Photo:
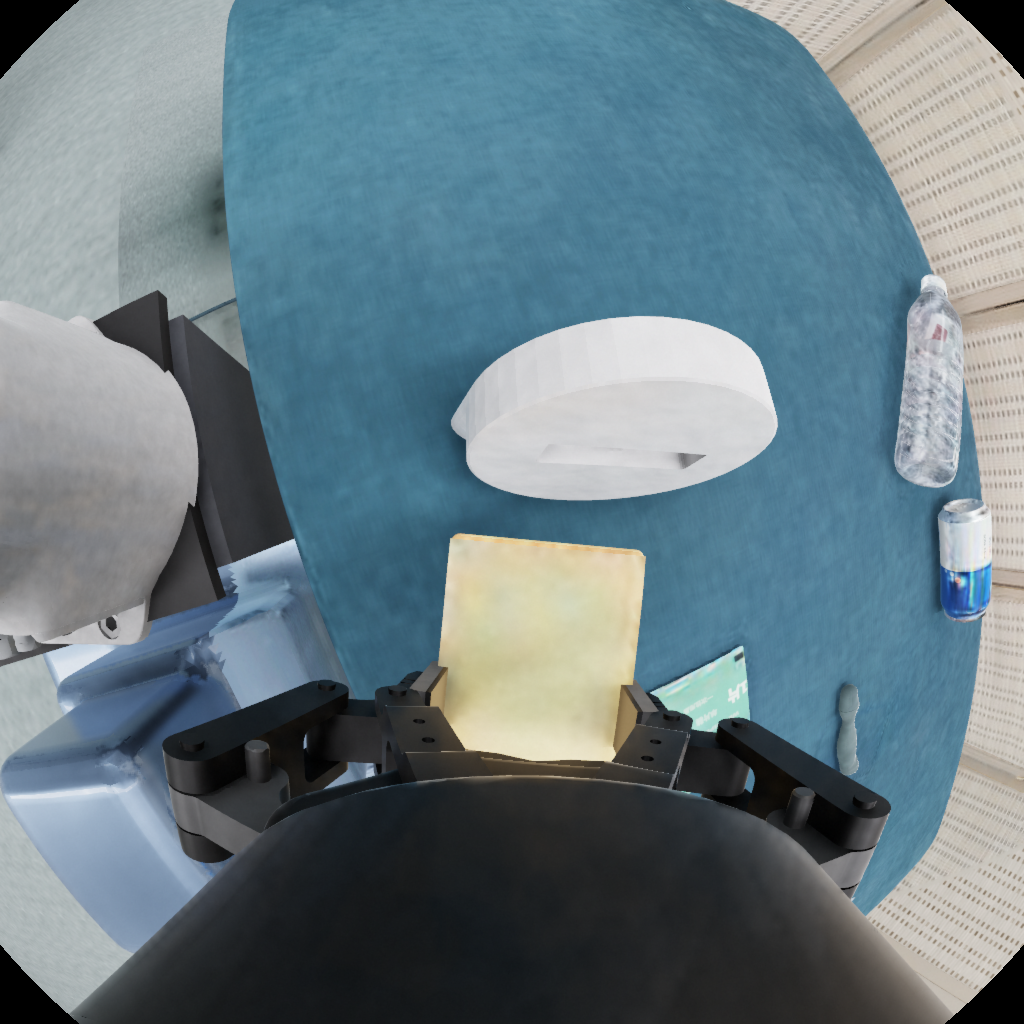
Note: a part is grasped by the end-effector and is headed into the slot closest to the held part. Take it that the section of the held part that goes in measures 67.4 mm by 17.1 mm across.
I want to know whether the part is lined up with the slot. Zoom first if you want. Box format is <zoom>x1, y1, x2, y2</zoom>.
<zoom>240, 250, 840, 850</zoom>
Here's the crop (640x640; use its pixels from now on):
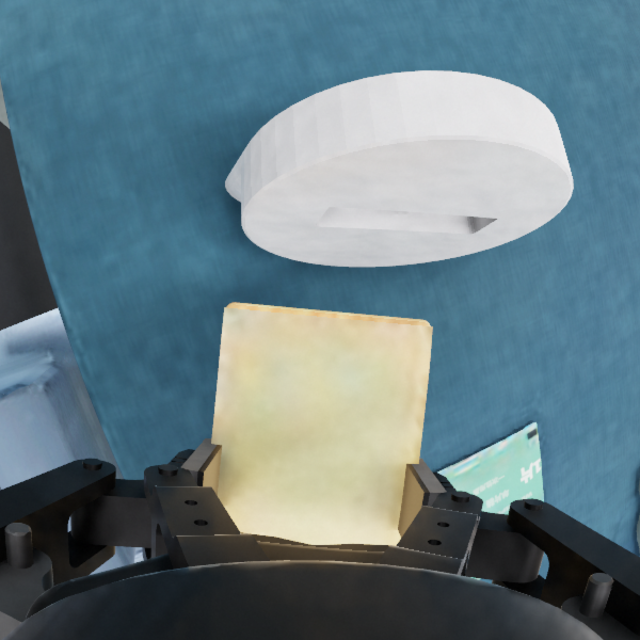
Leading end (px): (329, 310)
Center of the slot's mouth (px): (409, 221)
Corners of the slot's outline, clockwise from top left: (329, 207), (498, 218), (472, 234), (314, 226)
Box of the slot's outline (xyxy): [314, 207, 498, 234]
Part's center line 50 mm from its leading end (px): (313, 457)
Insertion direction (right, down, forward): [-0.05, -0.97, 0.25]
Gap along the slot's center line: 32.6 mm
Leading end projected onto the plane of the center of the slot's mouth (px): (323, 218)
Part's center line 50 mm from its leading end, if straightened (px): (338, 461)
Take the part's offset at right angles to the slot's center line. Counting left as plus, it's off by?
31.1 mm
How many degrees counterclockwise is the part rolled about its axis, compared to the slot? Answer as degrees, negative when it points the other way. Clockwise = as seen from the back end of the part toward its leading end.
16
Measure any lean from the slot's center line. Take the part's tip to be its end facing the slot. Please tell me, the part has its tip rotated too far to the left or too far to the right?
Too far to the right.
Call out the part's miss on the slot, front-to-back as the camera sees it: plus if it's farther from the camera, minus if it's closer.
-11.8 mm
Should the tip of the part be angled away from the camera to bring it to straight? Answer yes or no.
yes
